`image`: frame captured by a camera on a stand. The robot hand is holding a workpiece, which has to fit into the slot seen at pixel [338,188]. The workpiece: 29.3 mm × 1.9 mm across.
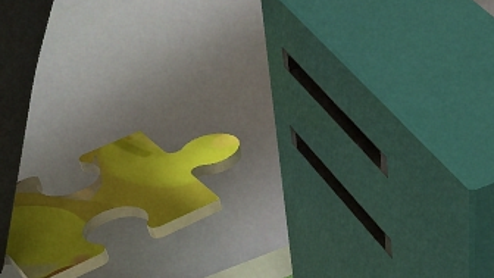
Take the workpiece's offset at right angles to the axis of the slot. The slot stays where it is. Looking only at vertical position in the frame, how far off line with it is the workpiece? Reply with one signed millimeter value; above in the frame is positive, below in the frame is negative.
+12.2 mm
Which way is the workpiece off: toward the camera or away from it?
Away from the camera, 14.9 mm.
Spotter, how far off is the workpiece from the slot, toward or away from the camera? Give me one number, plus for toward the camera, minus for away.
-14.9 mm
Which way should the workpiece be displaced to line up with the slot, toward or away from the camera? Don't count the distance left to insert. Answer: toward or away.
toward
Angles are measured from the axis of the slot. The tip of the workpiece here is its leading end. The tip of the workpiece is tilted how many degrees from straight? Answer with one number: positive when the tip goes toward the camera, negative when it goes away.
-2°
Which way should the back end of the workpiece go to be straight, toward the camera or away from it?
Away from the camera, by 2°.
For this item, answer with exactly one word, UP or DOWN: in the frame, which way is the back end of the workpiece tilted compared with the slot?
DOWN
